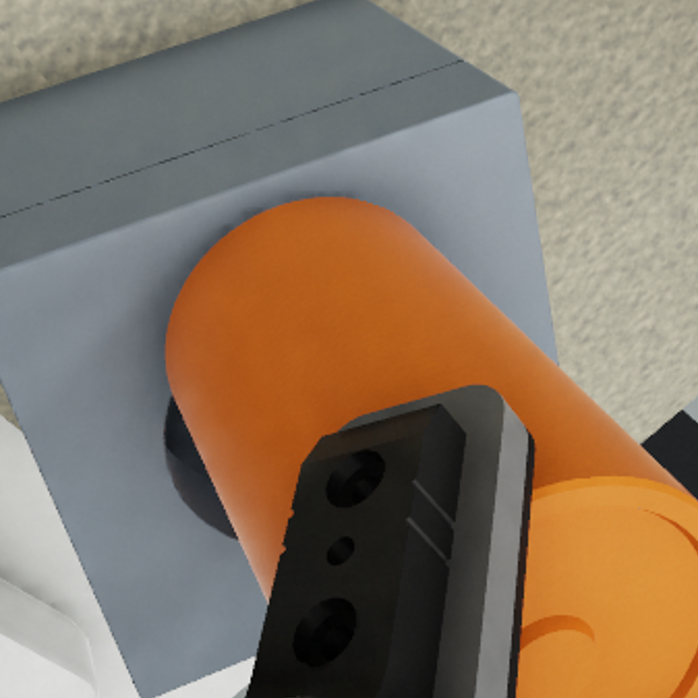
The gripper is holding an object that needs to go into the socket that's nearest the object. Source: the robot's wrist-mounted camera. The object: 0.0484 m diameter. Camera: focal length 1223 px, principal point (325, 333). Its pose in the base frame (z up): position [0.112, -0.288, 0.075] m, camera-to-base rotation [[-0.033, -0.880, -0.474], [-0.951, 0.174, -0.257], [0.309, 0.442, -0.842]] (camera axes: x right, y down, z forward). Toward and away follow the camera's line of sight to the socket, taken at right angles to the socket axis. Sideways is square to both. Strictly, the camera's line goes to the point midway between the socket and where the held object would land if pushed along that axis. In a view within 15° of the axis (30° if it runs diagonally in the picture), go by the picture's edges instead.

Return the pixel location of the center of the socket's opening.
(316, 420)

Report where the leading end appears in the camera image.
(310, 335)

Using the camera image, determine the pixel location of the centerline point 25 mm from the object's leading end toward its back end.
(364, 412)

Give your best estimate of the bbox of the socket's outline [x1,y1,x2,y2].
[166, 282, 457, 546]

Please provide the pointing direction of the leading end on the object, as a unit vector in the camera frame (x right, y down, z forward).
[-0.33, -0.45, 0.83]

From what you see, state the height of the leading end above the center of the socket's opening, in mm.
2.5 mm

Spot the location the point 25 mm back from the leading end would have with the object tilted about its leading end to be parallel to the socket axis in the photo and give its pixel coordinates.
(361, 411)

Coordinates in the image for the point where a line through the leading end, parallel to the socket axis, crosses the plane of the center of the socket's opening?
(305, 328)

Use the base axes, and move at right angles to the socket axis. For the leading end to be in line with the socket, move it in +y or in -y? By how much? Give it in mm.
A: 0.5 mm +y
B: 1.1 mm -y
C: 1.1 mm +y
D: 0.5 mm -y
B

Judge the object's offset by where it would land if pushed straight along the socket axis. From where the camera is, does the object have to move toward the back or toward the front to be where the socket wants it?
back

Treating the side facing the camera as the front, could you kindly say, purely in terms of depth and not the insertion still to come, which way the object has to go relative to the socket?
Toward the back

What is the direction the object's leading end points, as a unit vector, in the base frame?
[0.01, 0.02, -1.00]

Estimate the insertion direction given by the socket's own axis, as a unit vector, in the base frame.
[0.00, 0.00, -1.00]

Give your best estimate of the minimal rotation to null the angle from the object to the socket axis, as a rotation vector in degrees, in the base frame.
[-1, 0, 0]

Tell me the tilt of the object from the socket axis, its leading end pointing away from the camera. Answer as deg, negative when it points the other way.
-1

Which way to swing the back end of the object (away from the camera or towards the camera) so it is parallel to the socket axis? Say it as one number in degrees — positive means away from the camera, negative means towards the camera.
-1
